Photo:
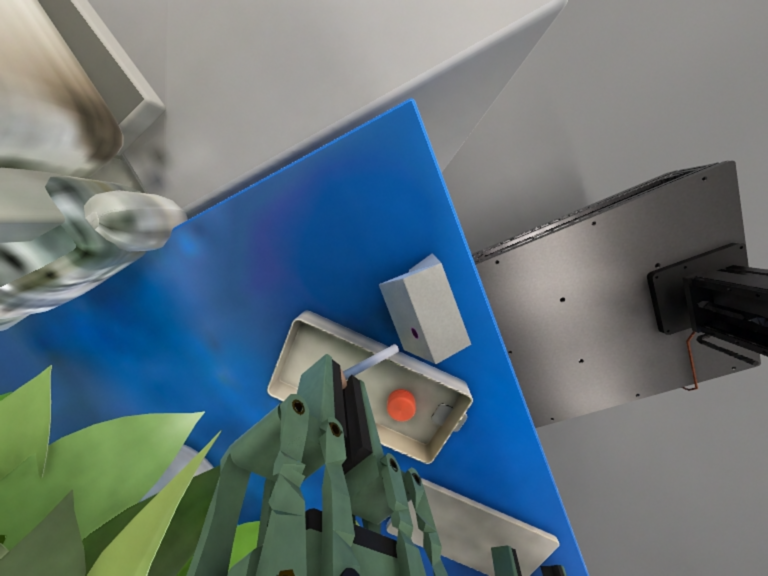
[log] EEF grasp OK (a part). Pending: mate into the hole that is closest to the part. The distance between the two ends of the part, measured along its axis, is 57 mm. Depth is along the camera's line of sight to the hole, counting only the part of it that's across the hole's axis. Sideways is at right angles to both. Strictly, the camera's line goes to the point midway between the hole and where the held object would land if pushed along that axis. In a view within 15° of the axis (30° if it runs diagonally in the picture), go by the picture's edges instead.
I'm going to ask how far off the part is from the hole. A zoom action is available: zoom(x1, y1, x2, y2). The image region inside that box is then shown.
zoom(330, 310, 430, 410)
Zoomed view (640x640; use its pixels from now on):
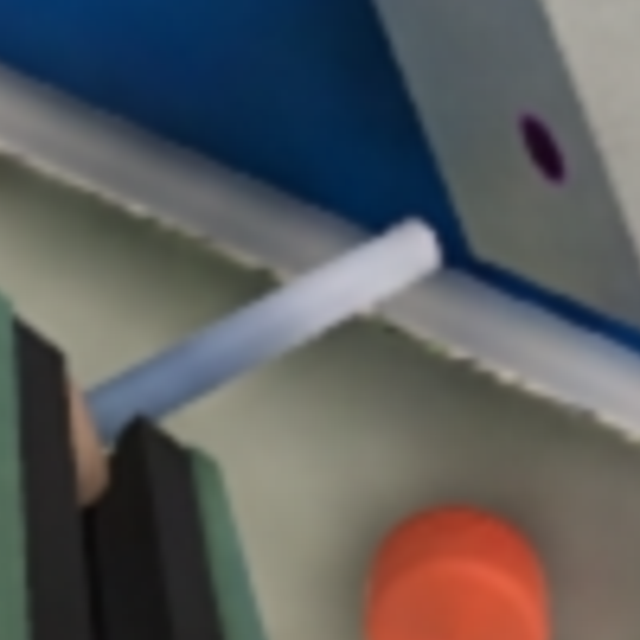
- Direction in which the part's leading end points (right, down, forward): [0.88, -0.37, 0.31]
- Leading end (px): [430, 240]

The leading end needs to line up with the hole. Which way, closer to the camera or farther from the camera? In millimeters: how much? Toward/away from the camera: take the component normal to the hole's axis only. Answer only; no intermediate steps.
Closer, 9 mm

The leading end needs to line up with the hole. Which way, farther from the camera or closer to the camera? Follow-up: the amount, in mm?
Closer, 9 mm

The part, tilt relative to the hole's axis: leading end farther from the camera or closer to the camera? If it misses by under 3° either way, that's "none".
none
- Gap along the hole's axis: 13 mm
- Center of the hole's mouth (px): [542, 148]
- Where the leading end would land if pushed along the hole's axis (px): [530, 190]
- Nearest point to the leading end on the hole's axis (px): [437, 200]
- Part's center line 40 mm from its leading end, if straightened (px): [96, 410]

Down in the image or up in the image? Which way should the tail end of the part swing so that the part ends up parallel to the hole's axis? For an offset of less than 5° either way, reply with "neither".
neither
